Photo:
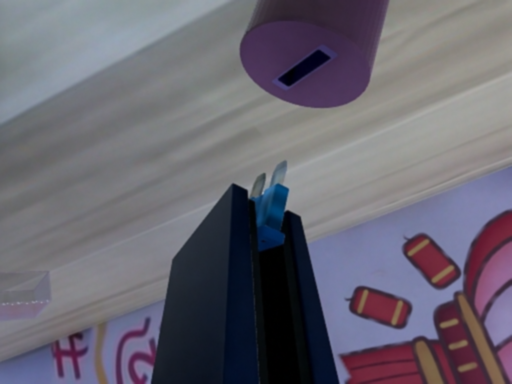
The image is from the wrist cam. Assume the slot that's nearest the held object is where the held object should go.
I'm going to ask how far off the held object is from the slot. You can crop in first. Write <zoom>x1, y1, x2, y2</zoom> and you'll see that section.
<zoom>150, 10, 420, 280</zoom>
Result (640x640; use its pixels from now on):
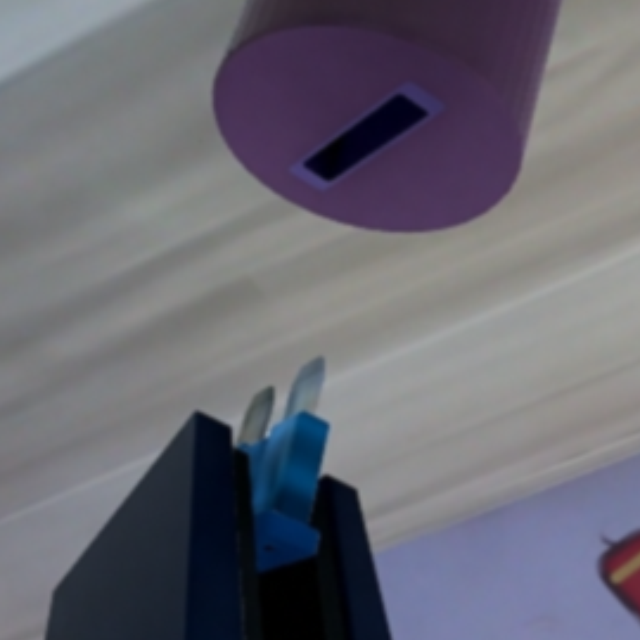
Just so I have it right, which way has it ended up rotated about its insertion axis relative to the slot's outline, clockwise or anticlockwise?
Anticlockwise
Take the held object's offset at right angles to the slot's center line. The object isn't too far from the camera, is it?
No, it isn't.
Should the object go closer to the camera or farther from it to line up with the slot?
Farther
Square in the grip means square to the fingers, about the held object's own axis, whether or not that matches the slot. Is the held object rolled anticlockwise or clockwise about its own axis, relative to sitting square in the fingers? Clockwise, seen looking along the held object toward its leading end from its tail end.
Anticlockwise
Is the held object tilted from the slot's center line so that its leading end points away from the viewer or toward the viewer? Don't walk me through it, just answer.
Away
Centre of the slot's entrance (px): [361, 140]
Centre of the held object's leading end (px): [287, 377]
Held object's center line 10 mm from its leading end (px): [261, 472]
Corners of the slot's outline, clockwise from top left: [300, 164], [399, 92], [430, 113], [328, 182]
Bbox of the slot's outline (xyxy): [300, 92, 430, 182]
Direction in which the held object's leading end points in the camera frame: [0.25, -0.88, 0.41]
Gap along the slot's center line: 3.0 cm
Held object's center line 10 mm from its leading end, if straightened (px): [257, 473]
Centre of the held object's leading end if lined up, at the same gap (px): [284, 387]
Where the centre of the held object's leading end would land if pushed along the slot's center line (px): [366, 126]
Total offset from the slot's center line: 0.2 cm
